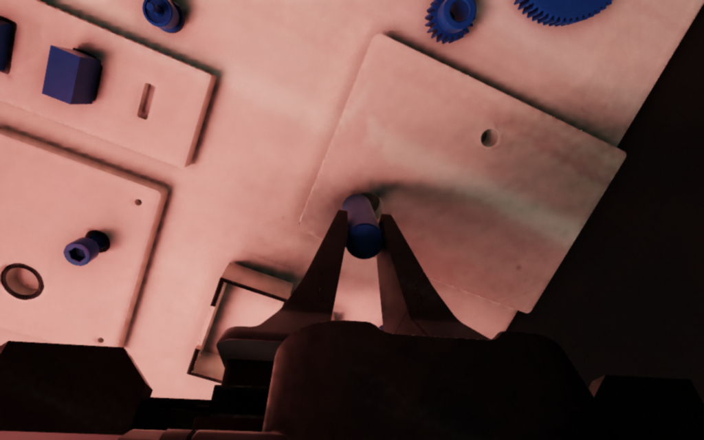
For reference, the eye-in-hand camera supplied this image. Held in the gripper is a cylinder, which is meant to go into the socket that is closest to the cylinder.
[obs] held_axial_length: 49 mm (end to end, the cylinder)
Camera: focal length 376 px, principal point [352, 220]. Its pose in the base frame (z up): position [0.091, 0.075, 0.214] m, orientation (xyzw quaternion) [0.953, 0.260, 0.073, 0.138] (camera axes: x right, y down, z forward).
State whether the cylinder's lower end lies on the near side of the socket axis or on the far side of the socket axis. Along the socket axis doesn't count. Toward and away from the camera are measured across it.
near side
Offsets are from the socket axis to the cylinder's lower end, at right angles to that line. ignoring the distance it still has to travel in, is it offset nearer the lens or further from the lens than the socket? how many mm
nearer the lens, 2.3 mm
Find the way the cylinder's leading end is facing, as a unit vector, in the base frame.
[0.01, 0.01, -1.00]
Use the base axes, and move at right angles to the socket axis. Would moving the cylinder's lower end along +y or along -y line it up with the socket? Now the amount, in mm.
+y, 2.6 mm
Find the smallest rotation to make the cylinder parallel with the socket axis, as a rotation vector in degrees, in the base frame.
[-1, 0, 0]
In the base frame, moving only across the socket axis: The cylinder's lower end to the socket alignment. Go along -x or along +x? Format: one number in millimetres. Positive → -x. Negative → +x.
-5.2
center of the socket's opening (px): [367, 208]
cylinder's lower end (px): [356, 208]
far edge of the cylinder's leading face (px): [361, 221]
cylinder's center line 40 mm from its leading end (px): [362, 234]
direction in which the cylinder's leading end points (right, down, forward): [-0.06, -0.31, 0.95]
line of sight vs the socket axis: 17°
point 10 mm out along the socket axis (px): [369, 213]
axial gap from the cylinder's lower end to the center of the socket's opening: 1.5 mm
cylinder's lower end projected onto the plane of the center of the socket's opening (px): [356, 207]
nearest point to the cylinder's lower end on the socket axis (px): [367, 208]
